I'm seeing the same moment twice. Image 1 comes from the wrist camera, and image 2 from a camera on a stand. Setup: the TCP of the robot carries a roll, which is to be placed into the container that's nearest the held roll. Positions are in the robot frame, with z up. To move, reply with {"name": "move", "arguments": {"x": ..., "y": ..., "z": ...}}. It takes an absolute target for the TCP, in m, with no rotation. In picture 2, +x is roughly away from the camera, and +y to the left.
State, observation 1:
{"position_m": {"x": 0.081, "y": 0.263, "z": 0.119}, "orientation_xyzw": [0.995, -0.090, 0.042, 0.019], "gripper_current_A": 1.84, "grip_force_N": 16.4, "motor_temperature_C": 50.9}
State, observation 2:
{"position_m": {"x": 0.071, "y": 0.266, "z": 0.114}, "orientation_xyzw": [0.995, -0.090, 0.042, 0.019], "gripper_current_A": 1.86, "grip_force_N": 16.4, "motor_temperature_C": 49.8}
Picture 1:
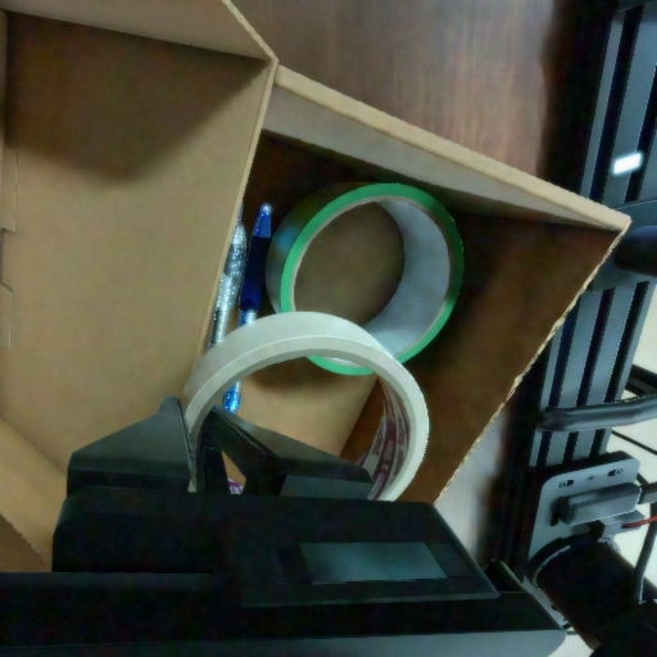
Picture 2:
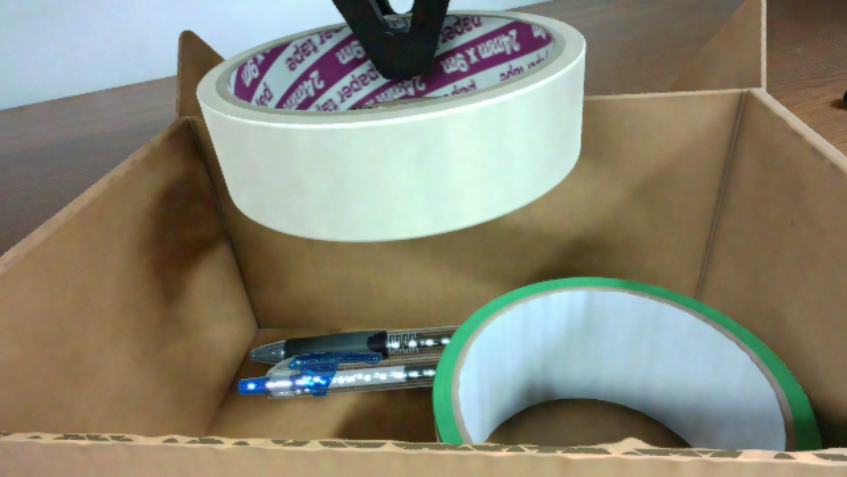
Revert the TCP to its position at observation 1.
{"name": "move", "arguments": {"x": 0.081, "y": 0.263, "z": 0.119}}
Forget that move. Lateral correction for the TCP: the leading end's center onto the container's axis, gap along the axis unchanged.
{"name": "move", "arguments": {"x": 0.046, "y": 0.261, "z": 0.114}}
